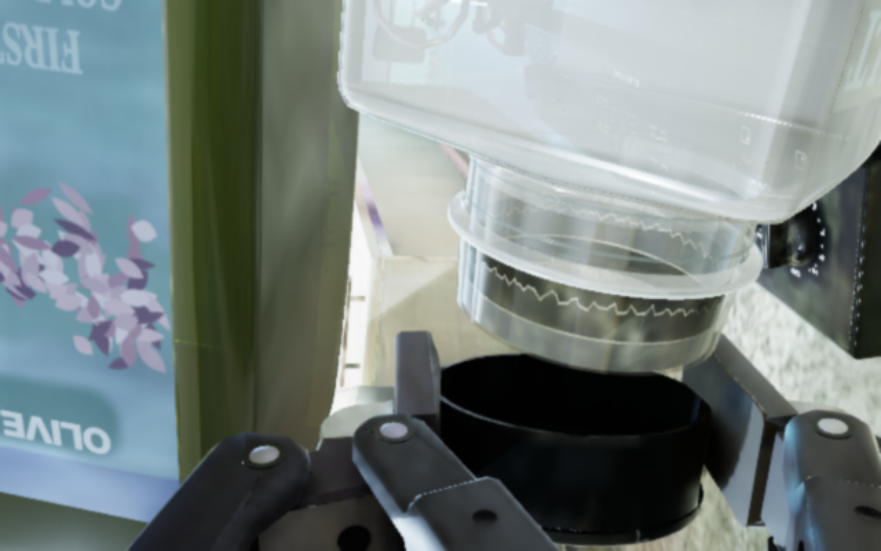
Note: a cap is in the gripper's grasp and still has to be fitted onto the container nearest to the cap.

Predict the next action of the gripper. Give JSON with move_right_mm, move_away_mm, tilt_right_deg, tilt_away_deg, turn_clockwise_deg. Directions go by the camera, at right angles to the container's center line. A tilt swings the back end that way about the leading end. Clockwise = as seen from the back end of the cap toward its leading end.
{"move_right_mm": 0.6, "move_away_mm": 0.6, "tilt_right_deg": -6, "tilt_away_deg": 12, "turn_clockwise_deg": 0}
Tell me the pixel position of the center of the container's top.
[584, 311]
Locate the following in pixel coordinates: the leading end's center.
[566, 388]
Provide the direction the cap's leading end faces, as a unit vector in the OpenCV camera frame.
[0.05, -0.99, -0.16]
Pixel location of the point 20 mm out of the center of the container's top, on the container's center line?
[566, 402]
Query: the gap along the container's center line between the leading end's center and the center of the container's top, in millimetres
16.7 mm
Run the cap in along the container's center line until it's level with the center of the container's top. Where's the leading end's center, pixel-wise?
[580, 311]
